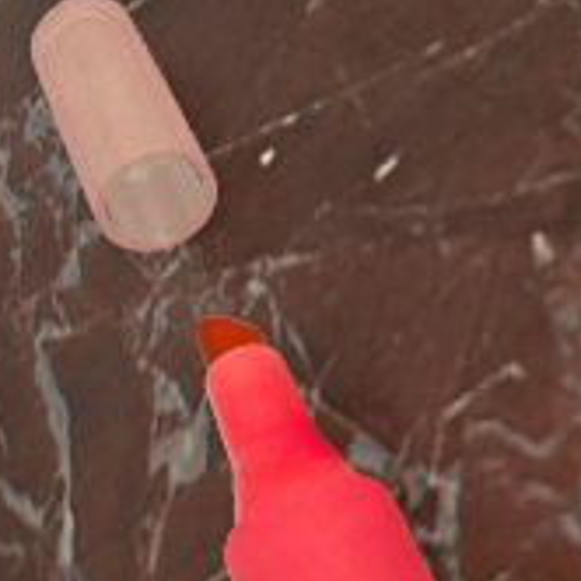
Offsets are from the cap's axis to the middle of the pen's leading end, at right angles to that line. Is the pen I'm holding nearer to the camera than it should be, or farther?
It's nearer than it should be.

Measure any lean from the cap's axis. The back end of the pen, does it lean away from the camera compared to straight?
No

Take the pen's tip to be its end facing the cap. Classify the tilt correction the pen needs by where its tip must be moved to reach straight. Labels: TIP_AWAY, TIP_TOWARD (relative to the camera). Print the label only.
TIP_TOWARD

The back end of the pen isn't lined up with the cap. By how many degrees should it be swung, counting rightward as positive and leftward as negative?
+2°

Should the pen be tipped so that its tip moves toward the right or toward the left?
Its tip should move toward the left.

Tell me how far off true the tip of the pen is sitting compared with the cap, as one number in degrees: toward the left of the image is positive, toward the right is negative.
-2°
